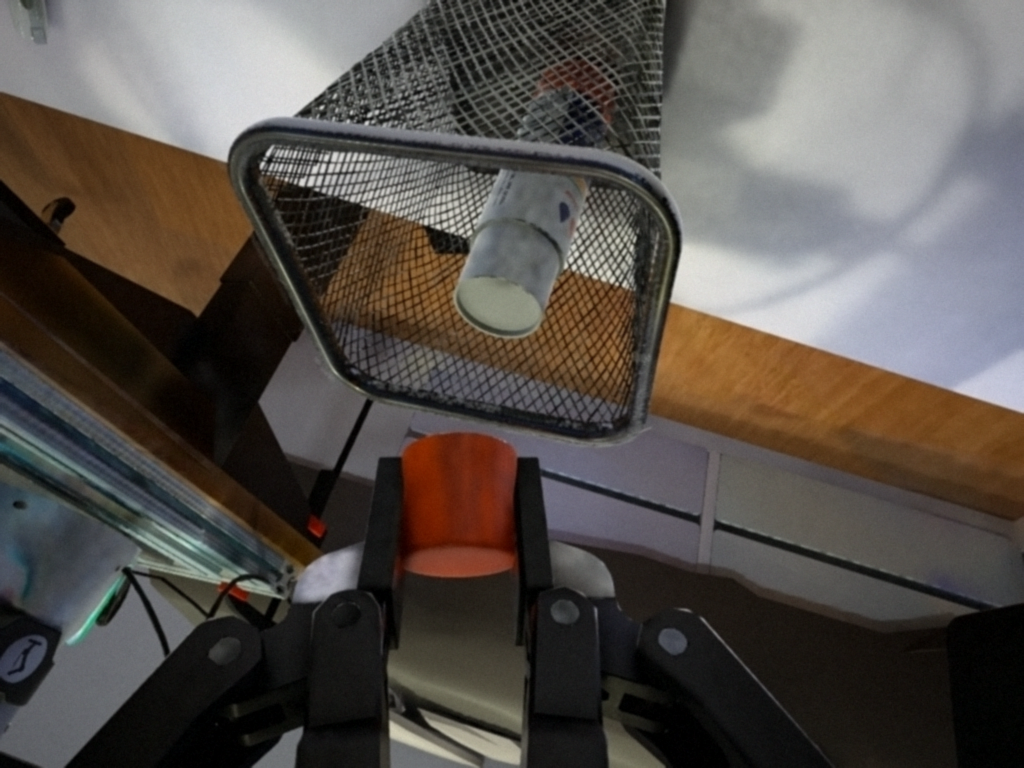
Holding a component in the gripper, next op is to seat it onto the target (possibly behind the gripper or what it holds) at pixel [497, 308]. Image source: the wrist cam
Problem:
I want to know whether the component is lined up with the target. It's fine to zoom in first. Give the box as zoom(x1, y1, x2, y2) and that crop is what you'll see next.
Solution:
zoom(150, 170, 660, 680)
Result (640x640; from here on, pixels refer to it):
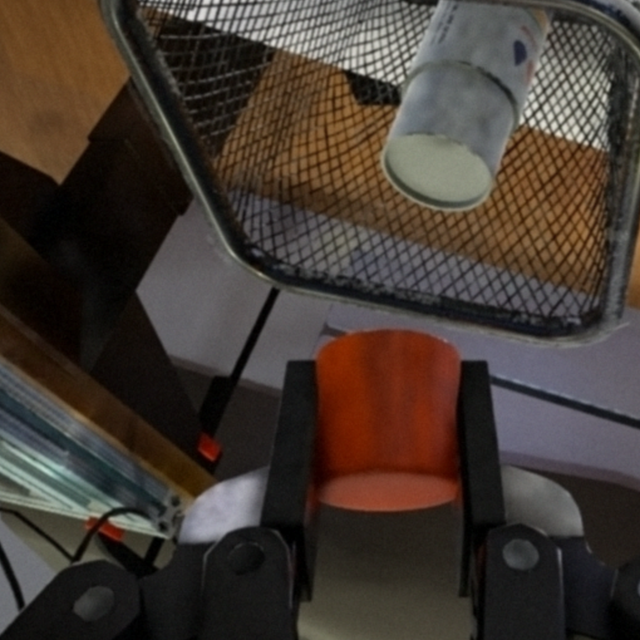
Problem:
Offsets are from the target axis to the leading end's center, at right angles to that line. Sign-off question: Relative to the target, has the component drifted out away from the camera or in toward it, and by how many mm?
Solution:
Out away from the camera, 10 mm
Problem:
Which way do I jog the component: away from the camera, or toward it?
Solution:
toward
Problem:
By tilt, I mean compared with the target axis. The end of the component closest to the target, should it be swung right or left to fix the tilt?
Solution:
It should be swung right.
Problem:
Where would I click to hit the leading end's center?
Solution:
(388, 360)
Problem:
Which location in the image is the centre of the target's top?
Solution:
(435, 173)
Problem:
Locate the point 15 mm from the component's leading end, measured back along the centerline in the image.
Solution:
(388, 436)
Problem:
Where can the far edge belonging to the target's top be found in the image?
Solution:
(424, 206)
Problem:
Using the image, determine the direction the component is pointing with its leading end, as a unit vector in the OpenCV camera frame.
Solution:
[-0.03, -0.86, 0.51]
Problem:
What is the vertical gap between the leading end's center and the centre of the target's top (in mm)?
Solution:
39
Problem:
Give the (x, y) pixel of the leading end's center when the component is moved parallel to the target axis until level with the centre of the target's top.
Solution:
(443, 206)
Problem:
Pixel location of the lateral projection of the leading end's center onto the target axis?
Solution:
(376, 331)
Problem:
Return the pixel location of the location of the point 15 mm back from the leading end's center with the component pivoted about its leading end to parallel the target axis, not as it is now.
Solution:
(363, 432)
